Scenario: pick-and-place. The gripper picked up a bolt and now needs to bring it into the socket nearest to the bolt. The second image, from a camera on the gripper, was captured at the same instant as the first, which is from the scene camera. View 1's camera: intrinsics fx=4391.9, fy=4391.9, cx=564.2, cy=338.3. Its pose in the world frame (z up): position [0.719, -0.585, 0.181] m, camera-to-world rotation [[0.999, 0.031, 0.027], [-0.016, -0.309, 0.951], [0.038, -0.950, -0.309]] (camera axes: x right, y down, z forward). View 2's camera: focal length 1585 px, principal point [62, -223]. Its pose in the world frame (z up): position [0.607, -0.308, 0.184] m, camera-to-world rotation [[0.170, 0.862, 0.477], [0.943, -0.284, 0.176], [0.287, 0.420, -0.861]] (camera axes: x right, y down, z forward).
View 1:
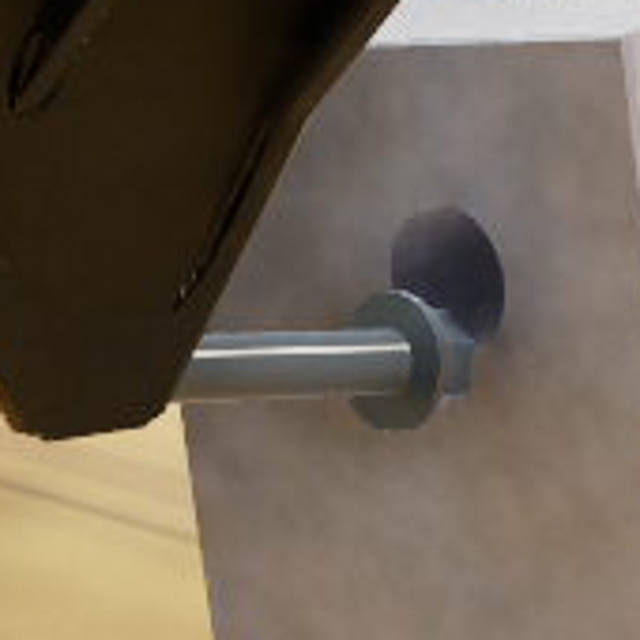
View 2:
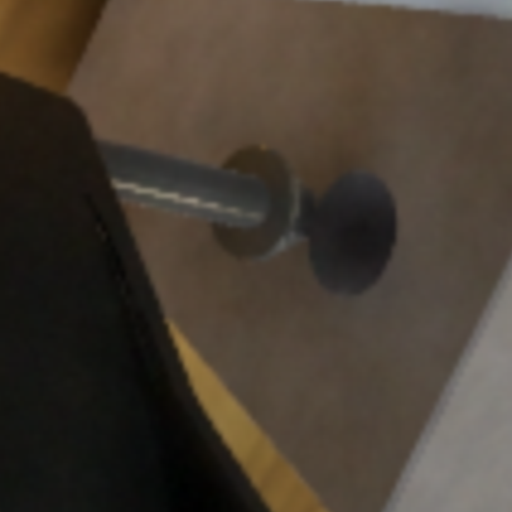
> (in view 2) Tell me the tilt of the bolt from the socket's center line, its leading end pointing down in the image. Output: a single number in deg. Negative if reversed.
-3
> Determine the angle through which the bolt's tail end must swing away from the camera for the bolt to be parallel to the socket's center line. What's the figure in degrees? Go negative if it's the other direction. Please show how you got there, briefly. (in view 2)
If it were straight, the bolt would be seen about 50° from end-on
It's seen about 40° from end-on
Its tail end leans 50 - 40 = 10° closer to the camera, so its leading end points farther from the camera
So: 10
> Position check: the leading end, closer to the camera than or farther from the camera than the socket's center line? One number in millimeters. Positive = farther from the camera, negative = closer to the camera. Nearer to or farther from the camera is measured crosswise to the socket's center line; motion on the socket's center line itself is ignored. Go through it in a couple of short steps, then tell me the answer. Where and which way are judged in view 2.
View 2: leading end at [290, 212], socket at [351, 233]
View 1: leading end at [445, 359], socket at [446, 279]
Let g be the gap along the axis, d the offset away from view 2's camera, and s the offset downward in view 2
s ≈ -0.1 mm
In view 2 it looks 6.0 mm out along the axis: 0.75 g + 0.67 d = 6.0
In view 1 it looks 5.7 mm across the axis (down is positive): 1.0 d - 0.07 s = 5.7
Solving: g = 2.9 mm, d = 5.7 mm
So: 5.7
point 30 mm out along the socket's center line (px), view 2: [92, 149]
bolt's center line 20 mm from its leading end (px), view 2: [145, 177]
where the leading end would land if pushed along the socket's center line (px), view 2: [313, 219]
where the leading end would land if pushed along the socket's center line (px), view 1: [470, 351]
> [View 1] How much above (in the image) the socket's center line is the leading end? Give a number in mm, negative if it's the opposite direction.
-5.7
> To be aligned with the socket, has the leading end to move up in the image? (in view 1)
yes
